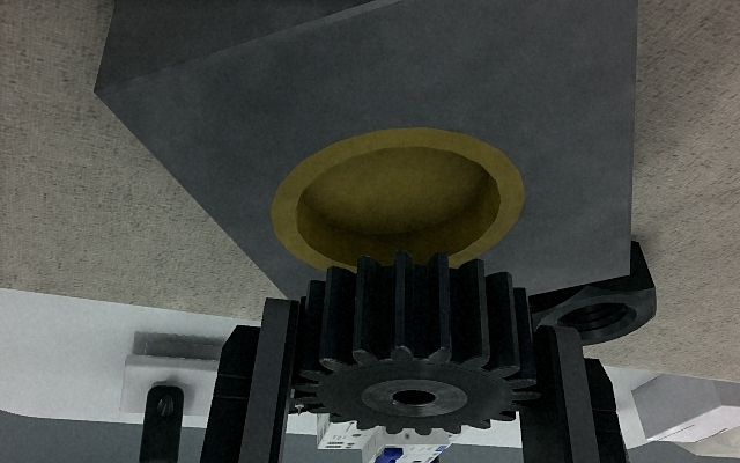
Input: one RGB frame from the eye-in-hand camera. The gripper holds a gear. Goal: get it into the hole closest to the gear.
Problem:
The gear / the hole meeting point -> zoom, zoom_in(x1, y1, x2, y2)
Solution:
zoom_in(190, 43, 610, 463)
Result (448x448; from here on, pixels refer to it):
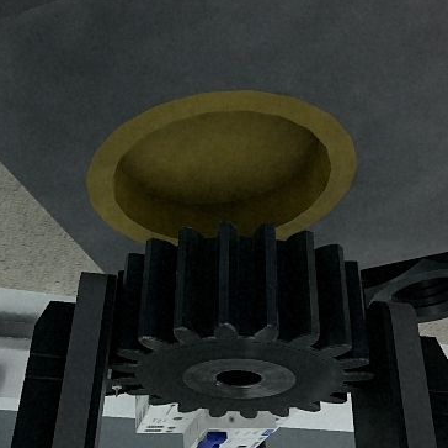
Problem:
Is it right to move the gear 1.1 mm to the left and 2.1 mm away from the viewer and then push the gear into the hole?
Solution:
No. Tilt the gear's rear end 6° to the right, pivoting on its leading end. Then make that move, and guide it straight in.
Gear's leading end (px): (239, 285)
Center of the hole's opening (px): (221, 184)
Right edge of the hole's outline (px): (331, 171)
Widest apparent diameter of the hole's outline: 220 px
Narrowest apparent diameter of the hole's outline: 128 px
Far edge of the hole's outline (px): (228, 240)
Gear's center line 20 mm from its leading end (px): (238, 379)
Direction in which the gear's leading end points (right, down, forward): [0.04, -0.83, 0.56]
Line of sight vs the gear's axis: 63°
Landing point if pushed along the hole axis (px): (225, 178)
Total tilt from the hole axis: 6°
